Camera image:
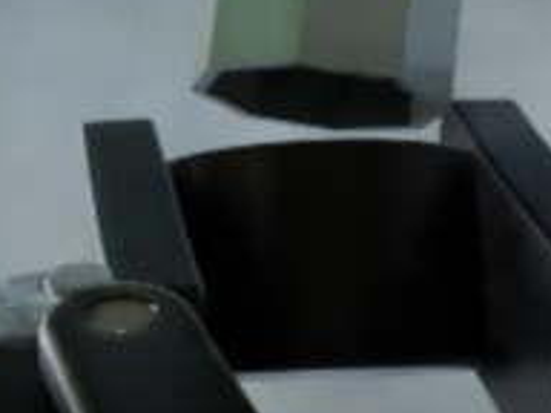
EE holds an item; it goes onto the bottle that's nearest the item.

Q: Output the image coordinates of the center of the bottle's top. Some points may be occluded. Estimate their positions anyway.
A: (317, 100)
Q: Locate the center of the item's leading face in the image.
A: (311, 163)
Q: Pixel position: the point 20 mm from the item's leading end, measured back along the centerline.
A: (324, 375)
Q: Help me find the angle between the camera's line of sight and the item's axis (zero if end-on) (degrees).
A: 82.0°
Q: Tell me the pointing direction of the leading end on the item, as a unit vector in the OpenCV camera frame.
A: [-0.04, -0.98, 0.18]
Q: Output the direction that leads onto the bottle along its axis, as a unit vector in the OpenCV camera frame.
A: [0.13, -0.96, 0.23]
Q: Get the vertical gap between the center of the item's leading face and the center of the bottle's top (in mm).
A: 7.1 mm
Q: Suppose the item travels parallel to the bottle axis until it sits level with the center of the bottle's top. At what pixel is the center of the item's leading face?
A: (319, 91)
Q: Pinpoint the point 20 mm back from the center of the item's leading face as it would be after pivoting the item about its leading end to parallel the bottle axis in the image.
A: (288, 373)
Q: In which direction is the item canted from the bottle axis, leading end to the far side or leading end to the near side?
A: near side
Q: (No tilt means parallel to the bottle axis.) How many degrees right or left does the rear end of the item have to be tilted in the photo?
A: 9.4° left.
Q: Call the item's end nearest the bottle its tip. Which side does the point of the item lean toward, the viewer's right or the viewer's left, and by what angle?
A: The viewer's left, 9.4°
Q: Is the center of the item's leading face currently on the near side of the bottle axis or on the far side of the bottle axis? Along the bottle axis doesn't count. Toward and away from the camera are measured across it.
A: near side
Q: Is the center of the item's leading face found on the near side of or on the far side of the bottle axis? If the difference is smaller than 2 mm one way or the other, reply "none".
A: near side
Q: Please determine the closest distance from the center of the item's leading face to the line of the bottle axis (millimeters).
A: 3.5 mm
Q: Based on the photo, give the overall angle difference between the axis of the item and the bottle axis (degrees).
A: 10.3°
